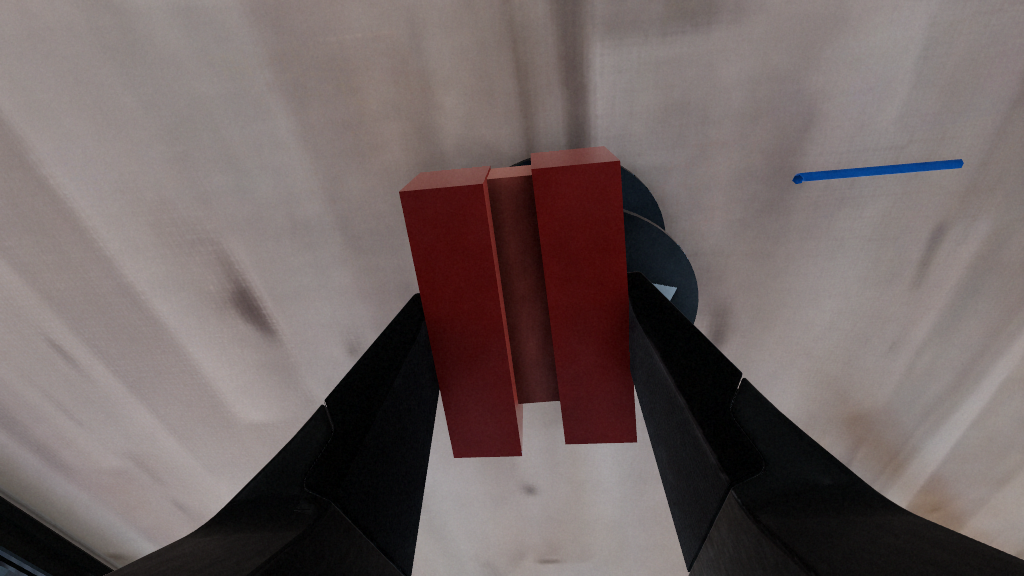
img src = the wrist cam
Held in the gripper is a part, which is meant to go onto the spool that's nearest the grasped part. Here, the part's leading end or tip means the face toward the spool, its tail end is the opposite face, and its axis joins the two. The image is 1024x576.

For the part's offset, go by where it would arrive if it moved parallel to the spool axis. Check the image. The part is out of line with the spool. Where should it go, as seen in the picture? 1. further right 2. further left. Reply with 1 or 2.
1
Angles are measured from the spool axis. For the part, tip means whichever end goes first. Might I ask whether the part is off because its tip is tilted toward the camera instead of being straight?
No
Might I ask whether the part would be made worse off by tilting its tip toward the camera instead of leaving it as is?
No
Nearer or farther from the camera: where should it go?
farther
